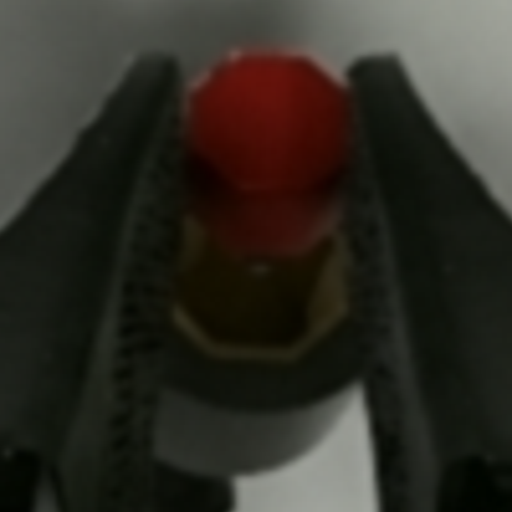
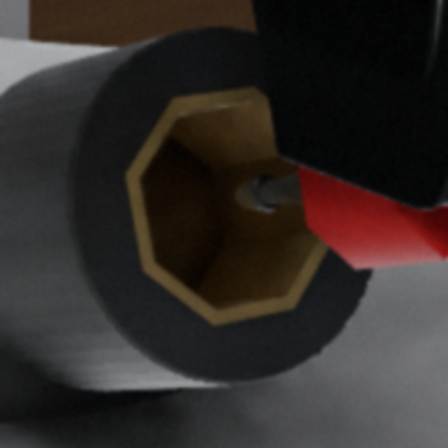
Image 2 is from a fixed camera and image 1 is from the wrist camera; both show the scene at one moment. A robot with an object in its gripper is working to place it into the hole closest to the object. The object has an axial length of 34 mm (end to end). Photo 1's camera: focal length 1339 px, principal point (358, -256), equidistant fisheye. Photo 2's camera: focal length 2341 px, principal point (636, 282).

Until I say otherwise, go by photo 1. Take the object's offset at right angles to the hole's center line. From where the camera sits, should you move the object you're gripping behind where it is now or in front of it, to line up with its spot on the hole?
Behind
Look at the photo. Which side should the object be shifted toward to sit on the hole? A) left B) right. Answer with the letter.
A
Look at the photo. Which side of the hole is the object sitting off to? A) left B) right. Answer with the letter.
B
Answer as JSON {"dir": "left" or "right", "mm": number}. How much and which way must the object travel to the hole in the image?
{"dir": "left", "mm": 1}
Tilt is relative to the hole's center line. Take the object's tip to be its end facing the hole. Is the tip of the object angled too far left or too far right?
Too far right
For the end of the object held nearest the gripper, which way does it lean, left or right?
left
